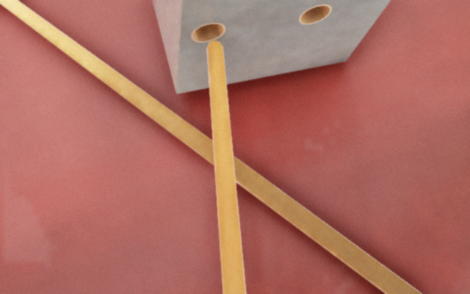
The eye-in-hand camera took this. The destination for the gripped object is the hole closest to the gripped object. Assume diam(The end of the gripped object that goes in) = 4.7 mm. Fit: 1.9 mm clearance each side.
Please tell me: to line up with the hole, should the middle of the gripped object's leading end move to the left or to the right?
Left
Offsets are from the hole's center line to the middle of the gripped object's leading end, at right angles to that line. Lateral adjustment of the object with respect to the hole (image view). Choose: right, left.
Left
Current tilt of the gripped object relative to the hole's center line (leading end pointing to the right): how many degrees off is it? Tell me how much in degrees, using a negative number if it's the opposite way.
10
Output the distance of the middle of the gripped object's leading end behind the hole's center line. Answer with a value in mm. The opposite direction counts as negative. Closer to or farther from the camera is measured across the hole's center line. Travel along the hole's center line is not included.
-3.3
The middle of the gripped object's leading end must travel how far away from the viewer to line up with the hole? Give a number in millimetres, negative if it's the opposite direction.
3.3
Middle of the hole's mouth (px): (208, 32)
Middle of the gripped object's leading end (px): (214, 43)
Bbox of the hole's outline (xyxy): [193, 23, 223, 41]
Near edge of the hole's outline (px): (206, 25)
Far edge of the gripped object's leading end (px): (215, 47)
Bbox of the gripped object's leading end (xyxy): [206, 39, 222, 47]
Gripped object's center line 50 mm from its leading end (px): (230, 236)
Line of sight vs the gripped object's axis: 63°
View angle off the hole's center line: 61°
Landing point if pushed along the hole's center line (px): (209, 26)
